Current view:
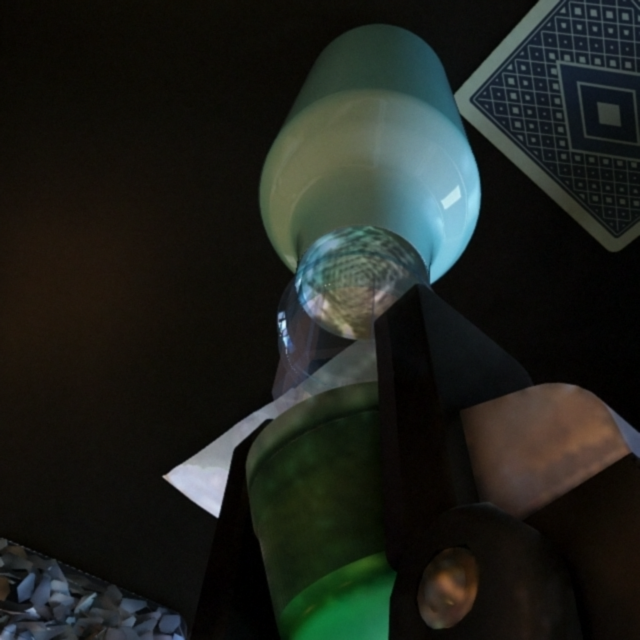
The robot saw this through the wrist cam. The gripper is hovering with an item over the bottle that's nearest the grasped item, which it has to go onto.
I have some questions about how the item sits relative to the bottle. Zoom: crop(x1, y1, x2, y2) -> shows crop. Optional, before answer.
crop(170, 290, 520, 640)
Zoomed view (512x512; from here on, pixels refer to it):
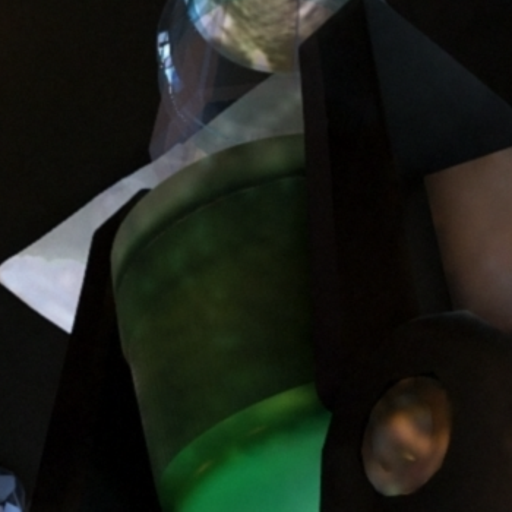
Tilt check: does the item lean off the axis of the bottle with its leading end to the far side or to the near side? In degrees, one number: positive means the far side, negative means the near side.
-11.2
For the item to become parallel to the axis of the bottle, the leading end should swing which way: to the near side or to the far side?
far side
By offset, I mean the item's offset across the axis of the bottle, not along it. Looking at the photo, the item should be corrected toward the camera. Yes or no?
Yes
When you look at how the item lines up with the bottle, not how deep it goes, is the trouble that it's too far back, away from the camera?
Yes
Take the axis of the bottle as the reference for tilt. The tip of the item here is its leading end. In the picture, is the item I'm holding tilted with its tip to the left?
Yes
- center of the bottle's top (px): (266, 173)
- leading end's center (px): (262, 232)
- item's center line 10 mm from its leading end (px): (296, 341)
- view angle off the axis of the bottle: 41.1°
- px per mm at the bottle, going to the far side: 8.7
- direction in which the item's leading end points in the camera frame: [-0.23, -0.68, 0.69]
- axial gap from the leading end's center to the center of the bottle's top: 5.2 mm
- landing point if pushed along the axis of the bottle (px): (265, 190)
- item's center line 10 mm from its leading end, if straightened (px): (254, 328)
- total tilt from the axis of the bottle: 21.7°
